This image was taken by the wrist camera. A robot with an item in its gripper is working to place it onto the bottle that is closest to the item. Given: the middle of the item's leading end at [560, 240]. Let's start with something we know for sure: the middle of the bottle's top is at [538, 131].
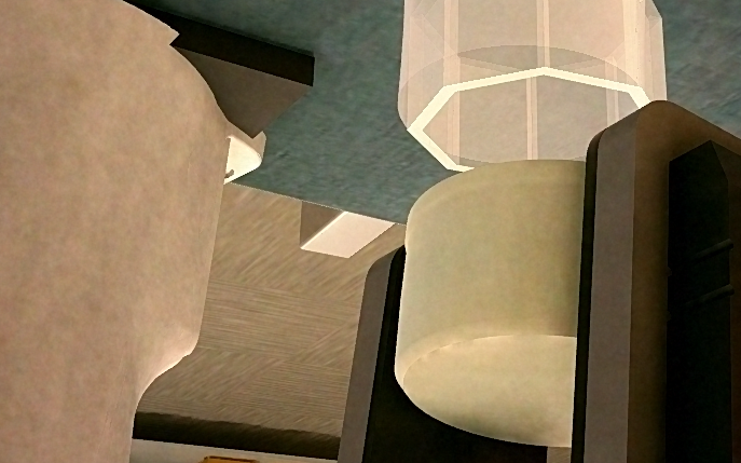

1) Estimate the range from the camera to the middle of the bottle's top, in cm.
13.4 cm
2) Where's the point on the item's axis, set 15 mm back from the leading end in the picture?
[552, 376]
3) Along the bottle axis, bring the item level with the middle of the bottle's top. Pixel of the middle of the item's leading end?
[558, 159]
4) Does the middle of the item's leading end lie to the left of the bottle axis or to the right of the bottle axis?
right
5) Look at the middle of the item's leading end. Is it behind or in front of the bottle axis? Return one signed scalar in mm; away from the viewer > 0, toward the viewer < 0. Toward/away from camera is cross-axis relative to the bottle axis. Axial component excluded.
6.8
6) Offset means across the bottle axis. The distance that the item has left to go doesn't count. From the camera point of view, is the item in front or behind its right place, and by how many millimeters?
Behind, 6.8 mm
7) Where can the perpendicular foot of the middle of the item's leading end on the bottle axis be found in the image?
[539, 214]
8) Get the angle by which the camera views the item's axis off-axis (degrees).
62°
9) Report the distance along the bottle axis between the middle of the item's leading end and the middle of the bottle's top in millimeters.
9.2 mm
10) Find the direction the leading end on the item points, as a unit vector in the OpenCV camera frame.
[0.08, -0.86, 0.50]
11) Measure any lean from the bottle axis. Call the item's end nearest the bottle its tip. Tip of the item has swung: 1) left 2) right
2
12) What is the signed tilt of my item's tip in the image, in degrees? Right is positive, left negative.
4°
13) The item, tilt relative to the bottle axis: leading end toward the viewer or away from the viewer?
away
